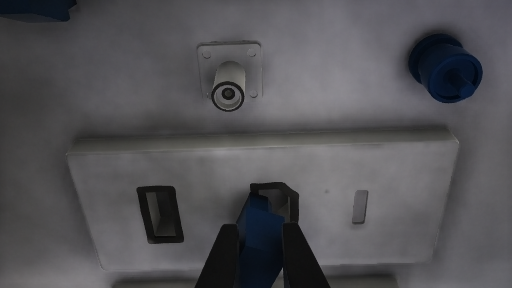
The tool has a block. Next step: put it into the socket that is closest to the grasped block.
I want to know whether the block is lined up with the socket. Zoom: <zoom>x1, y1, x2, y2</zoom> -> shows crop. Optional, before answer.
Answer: <zoom>190, 148, 330, 288</zoom>
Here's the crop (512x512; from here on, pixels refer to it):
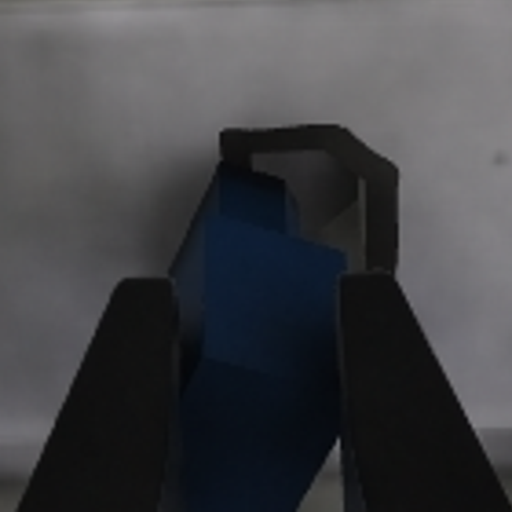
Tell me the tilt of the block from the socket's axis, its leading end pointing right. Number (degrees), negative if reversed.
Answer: 0
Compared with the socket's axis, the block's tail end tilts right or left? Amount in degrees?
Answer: 0°
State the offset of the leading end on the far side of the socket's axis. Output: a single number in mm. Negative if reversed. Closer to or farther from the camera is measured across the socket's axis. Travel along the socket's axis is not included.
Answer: 0
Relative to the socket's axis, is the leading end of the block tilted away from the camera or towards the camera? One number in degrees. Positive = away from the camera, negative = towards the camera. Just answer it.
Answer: 0
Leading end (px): (229, 243)
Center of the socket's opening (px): (309, 234)
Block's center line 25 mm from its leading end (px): (230, 465)
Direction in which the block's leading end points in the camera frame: [-0.01, -0.52, 0.86]
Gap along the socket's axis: 1 mm
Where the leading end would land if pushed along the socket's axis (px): (229, 237)
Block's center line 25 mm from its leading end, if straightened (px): (227, 466)
